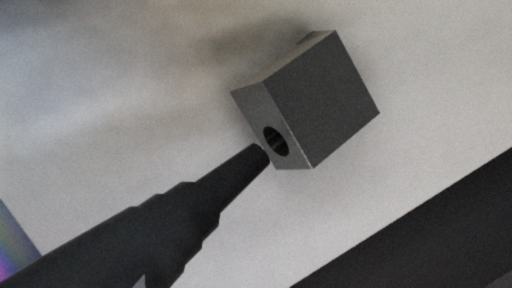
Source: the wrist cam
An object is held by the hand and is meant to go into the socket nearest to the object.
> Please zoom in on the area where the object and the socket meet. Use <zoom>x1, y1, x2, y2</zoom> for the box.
<zoom>190, 110, 330, 250</zoom>
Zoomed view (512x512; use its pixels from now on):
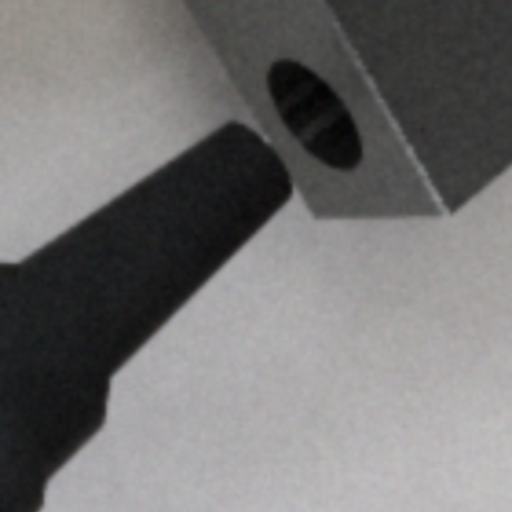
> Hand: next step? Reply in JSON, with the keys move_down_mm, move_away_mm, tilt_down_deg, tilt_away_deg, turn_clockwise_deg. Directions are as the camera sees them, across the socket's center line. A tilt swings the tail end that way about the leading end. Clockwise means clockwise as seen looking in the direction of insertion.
{"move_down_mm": -0.2, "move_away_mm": 1.8, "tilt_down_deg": -1, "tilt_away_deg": 0, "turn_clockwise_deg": 0}
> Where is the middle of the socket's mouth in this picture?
(314, 115)
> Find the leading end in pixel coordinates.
(256, 162)
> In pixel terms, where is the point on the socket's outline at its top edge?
(273, 62)
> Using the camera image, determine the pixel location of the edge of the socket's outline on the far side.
(291, 133)
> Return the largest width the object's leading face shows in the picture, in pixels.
103 px
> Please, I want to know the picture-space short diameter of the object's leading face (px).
42 px
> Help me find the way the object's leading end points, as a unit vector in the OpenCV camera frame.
[0.71, -0.56, 0.42]
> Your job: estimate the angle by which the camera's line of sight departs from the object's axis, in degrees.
65.5°
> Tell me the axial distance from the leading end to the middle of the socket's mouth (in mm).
9.1 mm
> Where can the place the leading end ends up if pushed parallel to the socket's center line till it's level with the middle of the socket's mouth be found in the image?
(321, 112)
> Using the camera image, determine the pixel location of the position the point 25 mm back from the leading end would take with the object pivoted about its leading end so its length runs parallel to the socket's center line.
(65, 309)
